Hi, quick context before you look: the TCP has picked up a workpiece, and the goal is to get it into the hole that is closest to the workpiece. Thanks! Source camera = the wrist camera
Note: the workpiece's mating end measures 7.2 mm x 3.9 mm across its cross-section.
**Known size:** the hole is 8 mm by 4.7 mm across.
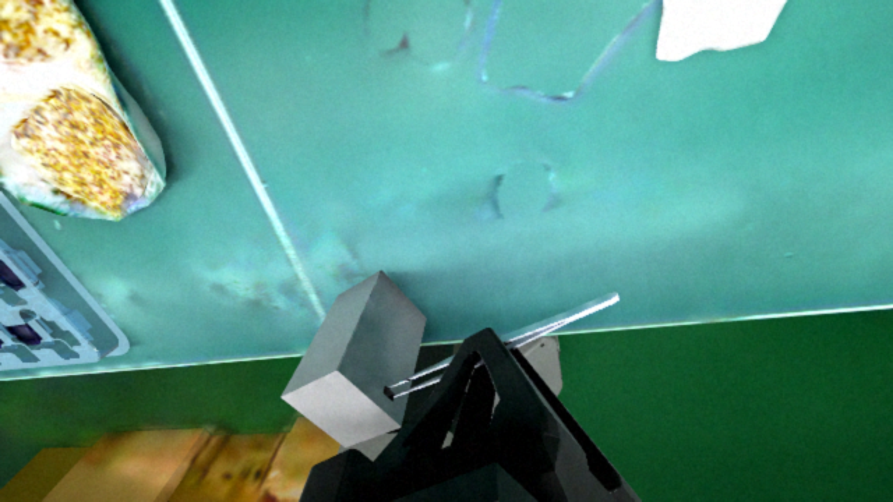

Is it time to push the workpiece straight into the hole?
No. Turn the workpiece 19° counterclockwise, as seen from its back end. Move the workpiece 2 mm away from the camera. Then push it straight in.

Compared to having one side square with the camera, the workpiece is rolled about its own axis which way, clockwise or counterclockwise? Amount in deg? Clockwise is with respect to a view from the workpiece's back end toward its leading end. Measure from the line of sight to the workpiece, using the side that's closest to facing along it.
Unclear from this view: somewhere between 1° clockwise and 35° counterclockwise. A closer look or another angle would help.

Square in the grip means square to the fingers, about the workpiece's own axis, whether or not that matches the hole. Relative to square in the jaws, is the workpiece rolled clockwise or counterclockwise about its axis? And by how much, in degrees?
Hard to tell from this view: probably between 42° clockwise and 6° clockwise. I'd look again from closer, or from another side.

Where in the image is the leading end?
(391, 392)

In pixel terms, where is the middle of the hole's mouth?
(388, 393)

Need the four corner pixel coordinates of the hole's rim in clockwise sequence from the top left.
(384, 384), (395, 394), (392, 402), (382, 392)

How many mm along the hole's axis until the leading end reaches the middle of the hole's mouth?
3 mm

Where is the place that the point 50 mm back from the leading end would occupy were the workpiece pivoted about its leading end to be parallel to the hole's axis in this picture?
(475, 357)

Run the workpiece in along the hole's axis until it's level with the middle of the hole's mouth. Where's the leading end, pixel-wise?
(386, 394)

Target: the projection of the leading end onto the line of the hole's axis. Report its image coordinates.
(393, 391)
